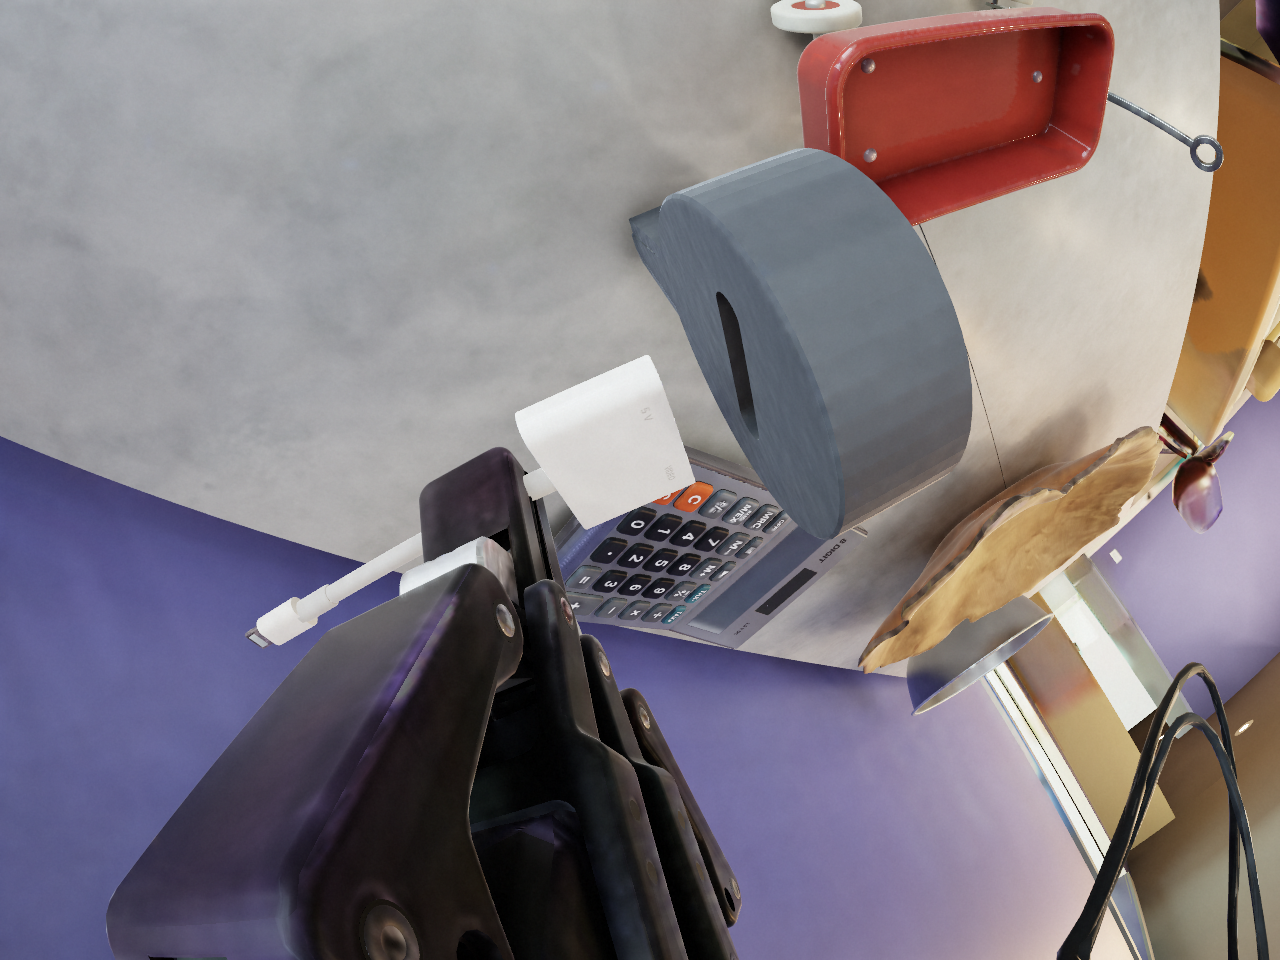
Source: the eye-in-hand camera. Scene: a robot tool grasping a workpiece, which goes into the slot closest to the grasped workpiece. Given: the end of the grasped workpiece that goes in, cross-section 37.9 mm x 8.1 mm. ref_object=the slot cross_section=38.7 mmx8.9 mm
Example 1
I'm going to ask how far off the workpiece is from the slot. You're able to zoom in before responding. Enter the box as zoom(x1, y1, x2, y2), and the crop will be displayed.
zoom(140, 110, 890, 860)
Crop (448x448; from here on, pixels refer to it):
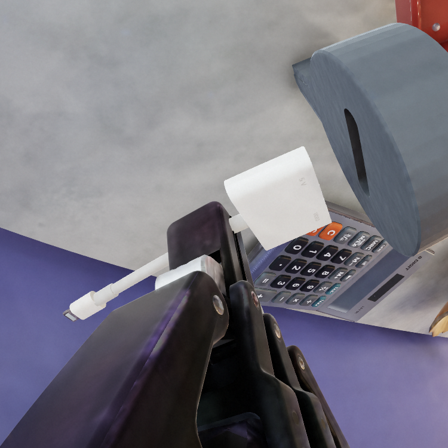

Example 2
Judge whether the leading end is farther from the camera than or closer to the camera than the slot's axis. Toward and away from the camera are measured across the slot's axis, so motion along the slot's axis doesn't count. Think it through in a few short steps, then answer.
Leading end at (319, 187), slot at (358, 156)
Gap along the axis ≈ 15.9 mm
Pushed straight in, it lands at (361, 167)
Its miss has a component of 1.7 px farther from the camera
Scale that way ≈ 0.72 px/mm
Offset = 1.7 / 0.72 = 2.4 mm
Final answer: farther

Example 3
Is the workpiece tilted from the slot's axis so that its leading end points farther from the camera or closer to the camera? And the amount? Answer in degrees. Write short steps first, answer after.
Leading end at (319, 187)
50 mm back along its center line: (184, 247)
If it were straight, that would be at (184, 253)
The difference has a component of 2.1 px farther from the camera
At about 0.82 px/mm, that's 2.1 / 0.82 = 2.6 mm
Its back end leans asin(2.6 / 50) = 3° that way, so its leading end points closer to the camera
Final answer: 3° closer

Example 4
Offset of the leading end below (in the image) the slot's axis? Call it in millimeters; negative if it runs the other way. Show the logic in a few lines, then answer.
Leading end at (319, 187), slot at (358, 156)
Gap along the axis ≈ 15.9 mm
Pushed straight in, it lands at (361, 167)
Its miss has a component of 11.5 px down in the image
Scale that way ≈ 3.02 px/mm
Offset = 11.5 / 3.02 = 3.8 mm
Final answer: 3.8

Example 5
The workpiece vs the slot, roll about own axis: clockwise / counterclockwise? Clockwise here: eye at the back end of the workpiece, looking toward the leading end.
clockwise

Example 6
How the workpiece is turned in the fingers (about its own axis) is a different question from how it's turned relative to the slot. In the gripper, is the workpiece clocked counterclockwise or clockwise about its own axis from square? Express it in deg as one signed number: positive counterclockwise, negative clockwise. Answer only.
-4

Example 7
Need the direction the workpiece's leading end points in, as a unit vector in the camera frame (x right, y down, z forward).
[0.92, -0.40, -0.03]

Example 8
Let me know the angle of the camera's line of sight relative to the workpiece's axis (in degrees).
87

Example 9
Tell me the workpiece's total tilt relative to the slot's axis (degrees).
4
